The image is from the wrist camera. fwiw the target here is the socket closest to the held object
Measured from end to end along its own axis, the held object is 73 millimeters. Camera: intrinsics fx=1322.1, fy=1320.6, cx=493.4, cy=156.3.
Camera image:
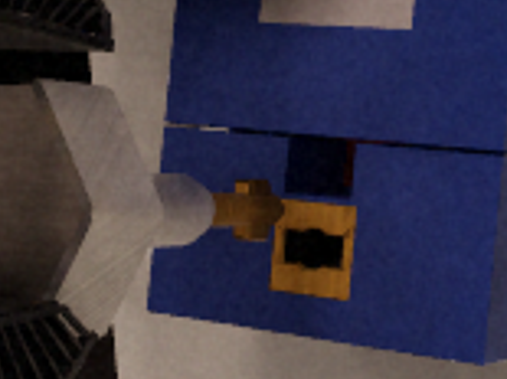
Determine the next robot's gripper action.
Move the held object 7 mm down in the image and 1 mm closer to the camera. Then slide it straight in.
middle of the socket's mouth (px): (312, 248)
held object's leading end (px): (278, 209)
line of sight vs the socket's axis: 32°
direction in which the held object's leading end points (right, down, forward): [0.42, 0.03, 0.91]
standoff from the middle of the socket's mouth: 9 mm
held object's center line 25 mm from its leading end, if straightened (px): (195, 208)
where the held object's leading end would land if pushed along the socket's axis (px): (305, 209)
